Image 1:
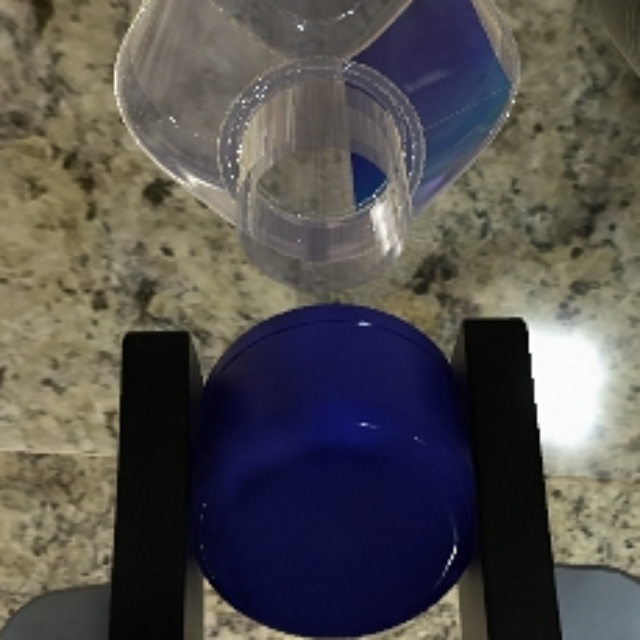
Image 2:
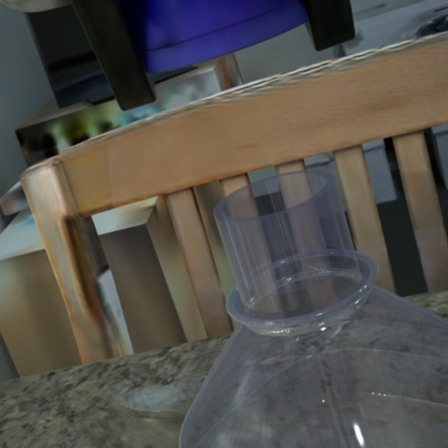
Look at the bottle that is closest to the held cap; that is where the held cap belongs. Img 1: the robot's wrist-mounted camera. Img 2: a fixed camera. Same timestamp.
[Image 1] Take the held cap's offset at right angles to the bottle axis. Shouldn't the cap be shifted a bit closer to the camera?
Yes

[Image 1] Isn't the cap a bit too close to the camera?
No

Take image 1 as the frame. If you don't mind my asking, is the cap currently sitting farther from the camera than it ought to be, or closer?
farther

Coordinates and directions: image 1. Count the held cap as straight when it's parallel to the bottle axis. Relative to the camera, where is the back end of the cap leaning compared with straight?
Toward the camera

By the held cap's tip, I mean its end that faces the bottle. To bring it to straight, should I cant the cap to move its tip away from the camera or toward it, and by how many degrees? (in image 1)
Tip toward the camera, 2.3°

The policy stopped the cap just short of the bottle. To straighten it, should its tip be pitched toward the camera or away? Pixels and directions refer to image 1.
Its tip should be pitched toward the camera.
